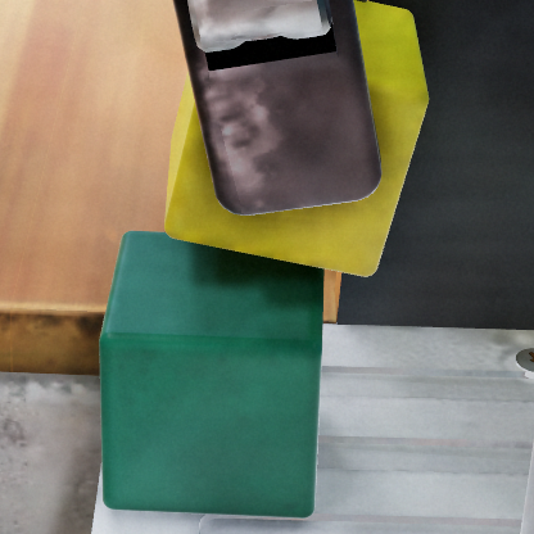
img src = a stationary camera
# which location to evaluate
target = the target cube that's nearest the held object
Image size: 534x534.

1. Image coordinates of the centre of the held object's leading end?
[268, 210]

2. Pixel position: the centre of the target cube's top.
[218, 281]

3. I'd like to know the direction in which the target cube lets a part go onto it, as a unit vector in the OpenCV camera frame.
[-0.04, 0.88, 0.47]

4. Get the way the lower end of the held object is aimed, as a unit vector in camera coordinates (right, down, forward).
[-0.22, 0.87, 0.45]

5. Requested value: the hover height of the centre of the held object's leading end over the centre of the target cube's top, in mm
5.0 mm

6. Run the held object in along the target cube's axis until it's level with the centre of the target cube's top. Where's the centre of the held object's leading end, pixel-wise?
[266, 240]

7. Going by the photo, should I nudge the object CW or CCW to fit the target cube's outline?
Nudge it 2.2° CW.

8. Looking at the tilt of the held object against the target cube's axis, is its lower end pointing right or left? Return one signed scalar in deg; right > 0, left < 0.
-10.4

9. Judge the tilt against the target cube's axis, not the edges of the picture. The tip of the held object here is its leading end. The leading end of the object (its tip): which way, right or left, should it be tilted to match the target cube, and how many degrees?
Right, 10.4°

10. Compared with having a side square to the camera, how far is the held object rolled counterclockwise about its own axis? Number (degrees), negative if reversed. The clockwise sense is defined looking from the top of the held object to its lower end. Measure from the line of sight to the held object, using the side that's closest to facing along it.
7.1

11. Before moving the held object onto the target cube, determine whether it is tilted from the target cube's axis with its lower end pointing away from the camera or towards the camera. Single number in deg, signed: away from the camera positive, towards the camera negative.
-0.7

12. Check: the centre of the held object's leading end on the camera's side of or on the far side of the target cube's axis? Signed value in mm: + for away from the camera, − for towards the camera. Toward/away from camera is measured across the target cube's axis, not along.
11.9

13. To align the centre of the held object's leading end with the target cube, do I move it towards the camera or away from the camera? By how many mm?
towards, 11.9 mm
